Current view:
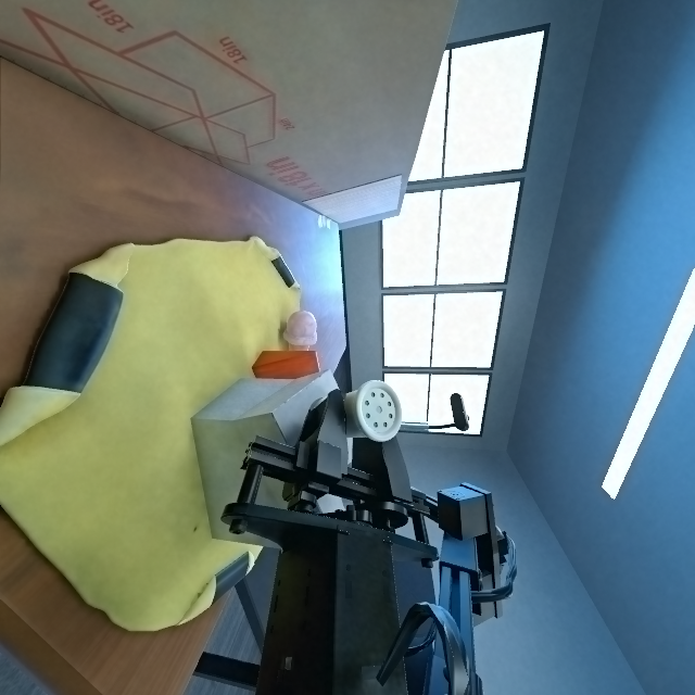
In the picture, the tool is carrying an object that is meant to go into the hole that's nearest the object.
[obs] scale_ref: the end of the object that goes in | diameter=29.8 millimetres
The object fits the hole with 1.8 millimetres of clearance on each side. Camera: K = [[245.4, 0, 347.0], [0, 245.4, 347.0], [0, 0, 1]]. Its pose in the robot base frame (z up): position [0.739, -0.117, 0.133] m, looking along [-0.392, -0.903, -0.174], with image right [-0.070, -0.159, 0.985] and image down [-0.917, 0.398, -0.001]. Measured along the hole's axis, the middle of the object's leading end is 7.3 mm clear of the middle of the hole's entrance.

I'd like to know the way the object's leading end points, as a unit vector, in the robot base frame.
[-0.56, -0.49, -0.67]
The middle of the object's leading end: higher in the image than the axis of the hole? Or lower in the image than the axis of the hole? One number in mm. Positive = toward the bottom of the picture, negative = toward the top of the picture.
-2
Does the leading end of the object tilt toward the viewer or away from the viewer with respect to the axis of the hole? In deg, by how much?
Away, 19°
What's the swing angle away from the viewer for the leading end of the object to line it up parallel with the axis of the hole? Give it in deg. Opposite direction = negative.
-19
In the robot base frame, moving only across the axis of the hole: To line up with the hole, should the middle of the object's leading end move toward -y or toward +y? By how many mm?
+y, 1 mm
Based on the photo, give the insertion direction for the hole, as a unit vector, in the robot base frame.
[-0.41, -0.27, -0.87]
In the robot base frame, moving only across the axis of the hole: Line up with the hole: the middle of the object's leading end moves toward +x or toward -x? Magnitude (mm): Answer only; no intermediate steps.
-x, 2 mm
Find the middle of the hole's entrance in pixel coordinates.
(325, 422)
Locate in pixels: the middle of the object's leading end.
(332, 418)
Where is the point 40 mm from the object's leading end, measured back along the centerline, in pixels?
(369, 411)
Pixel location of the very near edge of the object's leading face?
(311, 421)
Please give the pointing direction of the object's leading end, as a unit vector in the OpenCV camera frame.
[-0.54, 0.32, 0.78]
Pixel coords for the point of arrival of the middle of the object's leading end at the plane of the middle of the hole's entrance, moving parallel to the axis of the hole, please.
(324, 419)
